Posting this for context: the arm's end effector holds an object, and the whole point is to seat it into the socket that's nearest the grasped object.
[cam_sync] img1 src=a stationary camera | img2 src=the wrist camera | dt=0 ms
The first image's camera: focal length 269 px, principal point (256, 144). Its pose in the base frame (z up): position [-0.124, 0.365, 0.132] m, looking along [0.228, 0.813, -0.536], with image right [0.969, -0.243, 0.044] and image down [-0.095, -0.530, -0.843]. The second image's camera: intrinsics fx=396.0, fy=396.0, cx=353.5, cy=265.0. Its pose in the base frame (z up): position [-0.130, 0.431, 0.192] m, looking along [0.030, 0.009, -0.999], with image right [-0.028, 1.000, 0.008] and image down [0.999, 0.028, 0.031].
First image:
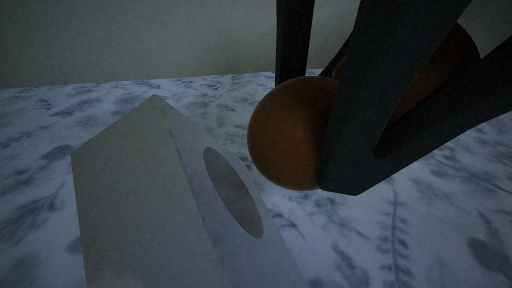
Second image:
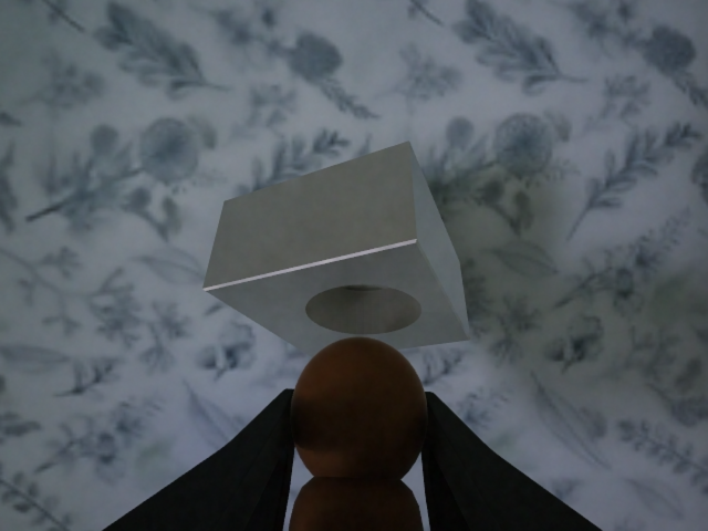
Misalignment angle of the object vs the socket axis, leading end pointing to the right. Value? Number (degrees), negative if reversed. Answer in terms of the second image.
1

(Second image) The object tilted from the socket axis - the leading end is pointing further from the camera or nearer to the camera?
nearer

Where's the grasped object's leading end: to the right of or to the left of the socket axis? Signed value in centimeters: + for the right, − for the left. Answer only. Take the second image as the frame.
-0.08

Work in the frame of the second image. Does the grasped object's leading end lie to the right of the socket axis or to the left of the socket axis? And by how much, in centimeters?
left, 0.08 cm

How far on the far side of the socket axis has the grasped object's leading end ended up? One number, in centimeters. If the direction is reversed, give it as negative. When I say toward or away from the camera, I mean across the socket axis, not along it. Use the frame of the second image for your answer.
-0.63

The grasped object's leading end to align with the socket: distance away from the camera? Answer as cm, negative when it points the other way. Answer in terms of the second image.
0.63
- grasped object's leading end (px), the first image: (253, 163)
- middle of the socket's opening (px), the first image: (235, 190)
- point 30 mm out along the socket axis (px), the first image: (308, 143)
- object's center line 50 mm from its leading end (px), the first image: (390, 84)
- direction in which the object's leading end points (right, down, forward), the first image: [-0.86, 0.50, 0.08]
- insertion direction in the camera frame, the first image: [-0.83, 0.54, 0.11]
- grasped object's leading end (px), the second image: (360, 339)
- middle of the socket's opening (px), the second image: (363, 312)
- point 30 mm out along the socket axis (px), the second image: (362, 412)
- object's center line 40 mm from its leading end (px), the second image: (357, 501)
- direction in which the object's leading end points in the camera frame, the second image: [0.03, -0.88, 0.48]
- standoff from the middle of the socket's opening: 1.14 cm
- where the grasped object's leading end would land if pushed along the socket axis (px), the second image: (360, 303)
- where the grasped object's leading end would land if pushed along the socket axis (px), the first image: (225, 182)

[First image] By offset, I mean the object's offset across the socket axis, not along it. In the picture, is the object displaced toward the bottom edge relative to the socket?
No

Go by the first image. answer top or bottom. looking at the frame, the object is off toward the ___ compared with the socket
top
